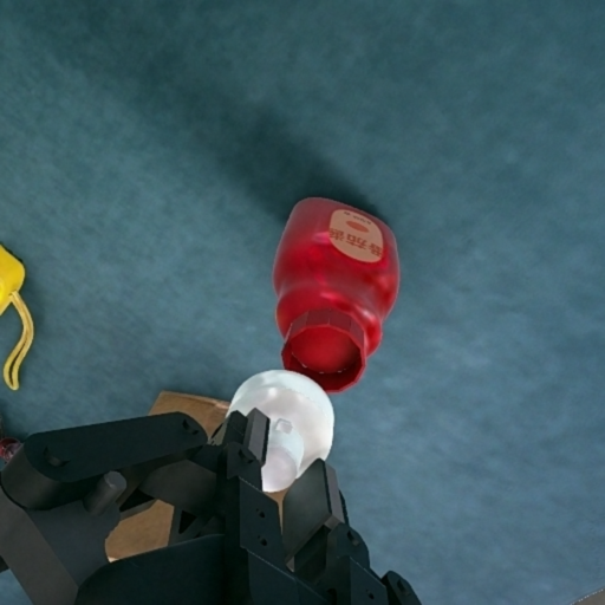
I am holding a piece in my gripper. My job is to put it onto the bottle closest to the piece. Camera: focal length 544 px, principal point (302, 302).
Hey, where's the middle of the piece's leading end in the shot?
(282, 415)
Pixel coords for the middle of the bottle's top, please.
(323, 360)
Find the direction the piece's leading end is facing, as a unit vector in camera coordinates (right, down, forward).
[0.10, -0.36, 0.93]
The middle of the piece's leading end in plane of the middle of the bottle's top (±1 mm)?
No
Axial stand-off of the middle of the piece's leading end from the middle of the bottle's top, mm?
21.3 mm
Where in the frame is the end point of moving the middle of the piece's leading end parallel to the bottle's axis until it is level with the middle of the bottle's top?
(289, 383)
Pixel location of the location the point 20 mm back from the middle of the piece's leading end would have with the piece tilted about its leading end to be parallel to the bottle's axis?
(274, 450)
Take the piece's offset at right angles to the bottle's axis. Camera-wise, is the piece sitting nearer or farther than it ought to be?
farther
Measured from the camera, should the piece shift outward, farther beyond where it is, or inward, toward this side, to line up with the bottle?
Inward
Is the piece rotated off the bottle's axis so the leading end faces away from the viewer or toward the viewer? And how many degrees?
7.3° away
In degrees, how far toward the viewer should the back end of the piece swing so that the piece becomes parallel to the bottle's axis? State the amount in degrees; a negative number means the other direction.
-7.3
